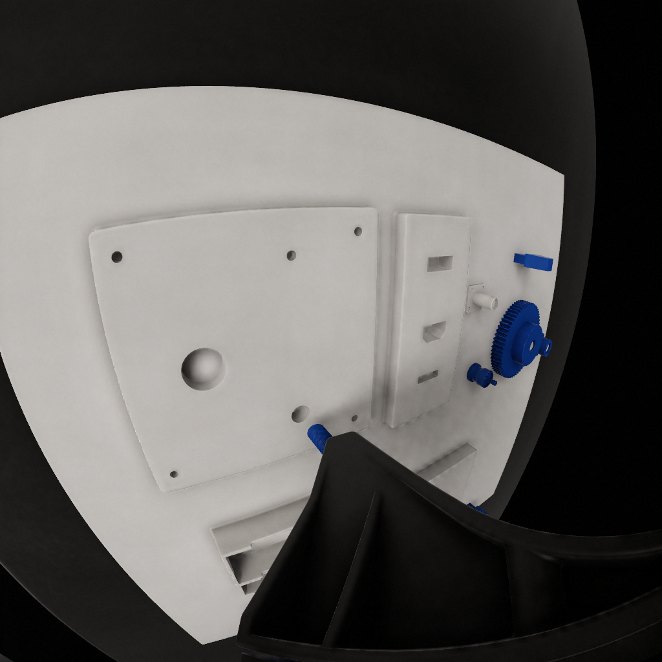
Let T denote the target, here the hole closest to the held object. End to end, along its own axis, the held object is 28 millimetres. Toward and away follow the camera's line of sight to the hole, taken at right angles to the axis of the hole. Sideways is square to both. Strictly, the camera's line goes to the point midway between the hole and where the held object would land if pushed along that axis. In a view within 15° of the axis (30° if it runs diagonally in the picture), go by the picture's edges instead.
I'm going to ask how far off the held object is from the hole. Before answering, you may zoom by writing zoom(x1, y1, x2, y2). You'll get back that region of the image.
zoom(250, 380, 350, 480)
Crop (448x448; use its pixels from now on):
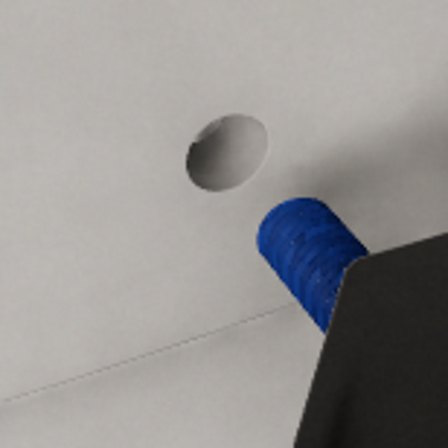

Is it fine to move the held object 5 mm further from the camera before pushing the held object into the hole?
Not yet. That move goes the wrong way. Tilt the held object's rear end 7° further from the camera, pivoting on its leading end. Shift the held object 5 mm nearer to the camera. Then guide it straight in.
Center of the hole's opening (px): (228, 154)
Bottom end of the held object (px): (294, 230)
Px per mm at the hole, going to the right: 10.0
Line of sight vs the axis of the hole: 42°
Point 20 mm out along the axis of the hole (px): (324, 266)
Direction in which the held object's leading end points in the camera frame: [-0.43, -0.22, 0.87]
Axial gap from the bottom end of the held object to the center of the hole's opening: 9 mm
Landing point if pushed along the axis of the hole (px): (254, 183)
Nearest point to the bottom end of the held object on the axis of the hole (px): (268, 201)
